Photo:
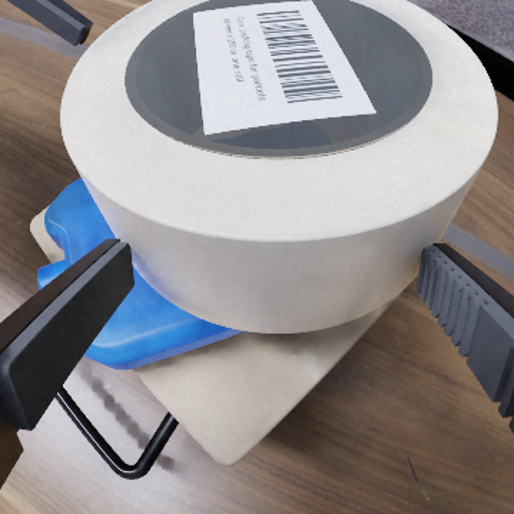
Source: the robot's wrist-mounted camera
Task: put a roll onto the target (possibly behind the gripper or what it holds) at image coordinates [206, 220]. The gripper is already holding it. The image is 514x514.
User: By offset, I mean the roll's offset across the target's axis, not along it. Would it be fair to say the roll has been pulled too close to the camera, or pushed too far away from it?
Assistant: pushed

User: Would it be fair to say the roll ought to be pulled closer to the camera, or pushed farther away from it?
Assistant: pulled

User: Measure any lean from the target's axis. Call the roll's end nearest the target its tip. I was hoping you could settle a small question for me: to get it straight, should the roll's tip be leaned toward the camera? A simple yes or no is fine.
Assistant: No

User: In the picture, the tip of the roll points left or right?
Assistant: right

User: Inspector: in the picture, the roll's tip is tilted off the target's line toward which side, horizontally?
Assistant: Right

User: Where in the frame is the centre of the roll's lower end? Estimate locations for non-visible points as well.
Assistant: [278, 169]

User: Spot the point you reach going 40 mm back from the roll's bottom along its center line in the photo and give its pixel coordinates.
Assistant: [278, 74]

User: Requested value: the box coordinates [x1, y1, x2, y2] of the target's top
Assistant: [43, 117, 390, 364]

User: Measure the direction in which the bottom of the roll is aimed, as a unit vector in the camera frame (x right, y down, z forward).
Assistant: [-0.04, 0.47, 0.88]

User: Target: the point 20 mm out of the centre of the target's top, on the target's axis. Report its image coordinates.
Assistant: [204, 192]

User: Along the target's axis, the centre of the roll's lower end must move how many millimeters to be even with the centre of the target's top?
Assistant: 27.3 mm

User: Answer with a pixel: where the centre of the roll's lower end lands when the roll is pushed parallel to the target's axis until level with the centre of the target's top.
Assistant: [270, 208]

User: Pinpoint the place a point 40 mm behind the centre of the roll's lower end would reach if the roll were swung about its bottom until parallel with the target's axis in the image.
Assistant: [297, 85]
